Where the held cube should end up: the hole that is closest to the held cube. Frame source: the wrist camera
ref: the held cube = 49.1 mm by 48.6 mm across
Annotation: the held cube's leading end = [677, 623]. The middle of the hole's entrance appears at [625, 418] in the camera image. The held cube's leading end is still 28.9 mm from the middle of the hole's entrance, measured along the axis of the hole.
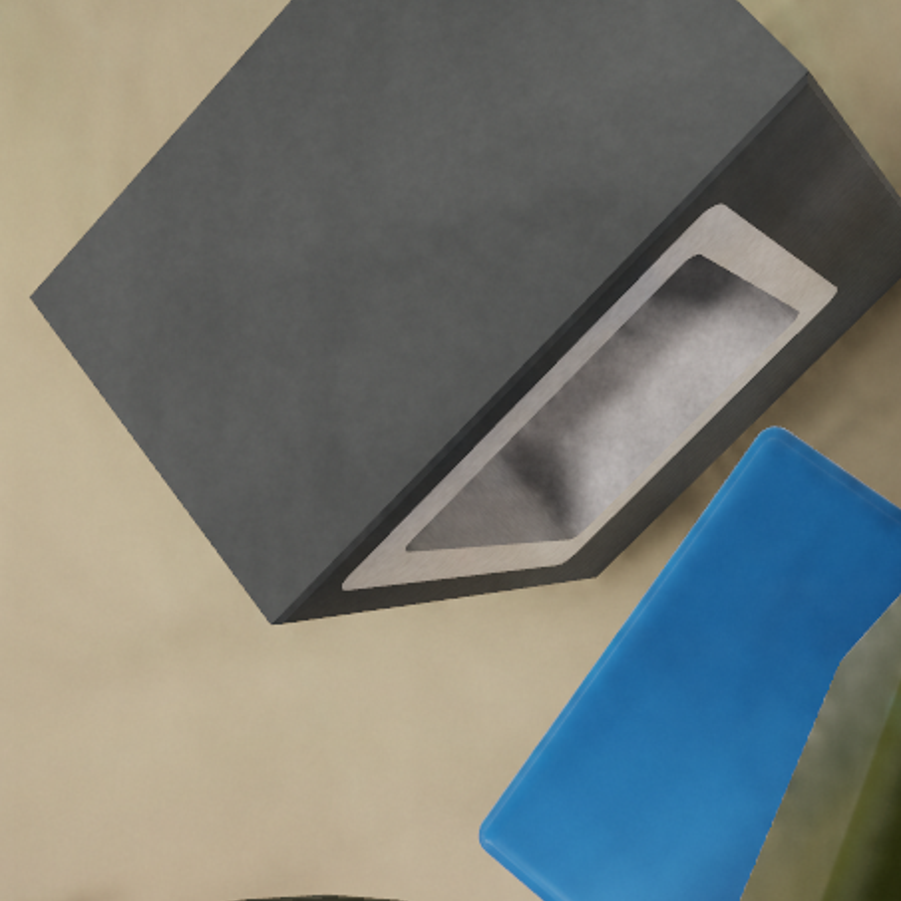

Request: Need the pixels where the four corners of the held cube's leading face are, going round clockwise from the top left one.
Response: [766, 414], [828, 469], [612, 774], [463, 840]
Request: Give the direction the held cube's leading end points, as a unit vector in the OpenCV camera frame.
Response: [-0.80, -0.56, 0.24]
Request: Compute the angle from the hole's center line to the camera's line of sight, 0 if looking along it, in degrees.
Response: 72°
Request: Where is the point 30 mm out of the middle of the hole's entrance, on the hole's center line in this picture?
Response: [770, 585]
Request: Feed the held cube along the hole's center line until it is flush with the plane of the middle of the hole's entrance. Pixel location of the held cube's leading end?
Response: [521, 437]
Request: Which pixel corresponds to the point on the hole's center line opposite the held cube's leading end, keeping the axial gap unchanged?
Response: [765, 578]
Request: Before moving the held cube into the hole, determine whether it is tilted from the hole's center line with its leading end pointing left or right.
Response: left
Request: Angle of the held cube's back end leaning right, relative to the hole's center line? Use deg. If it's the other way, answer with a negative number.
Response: 12
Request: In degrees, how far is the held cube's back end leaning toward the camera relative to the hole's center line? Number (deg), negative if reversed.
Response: 1
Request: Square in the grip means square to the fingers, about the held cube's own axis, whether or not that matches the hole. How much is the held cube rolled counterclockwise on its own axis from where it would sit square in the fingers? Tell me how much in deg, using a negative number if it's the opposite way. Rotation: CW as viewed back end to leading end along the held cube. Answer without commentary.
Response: -11
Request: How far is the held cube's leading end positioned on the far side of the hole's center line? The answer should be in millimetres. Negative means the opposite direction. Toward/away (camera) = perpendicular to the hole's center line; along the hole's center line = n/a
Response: -20.4
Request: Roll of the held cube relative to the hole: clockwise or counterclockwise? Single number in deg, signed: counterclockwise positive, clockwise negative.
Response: -8
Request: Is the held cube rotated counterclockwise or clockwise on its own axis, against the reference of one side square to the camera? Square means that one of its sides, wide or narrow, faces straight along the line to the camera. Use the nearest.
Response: counterclockwise
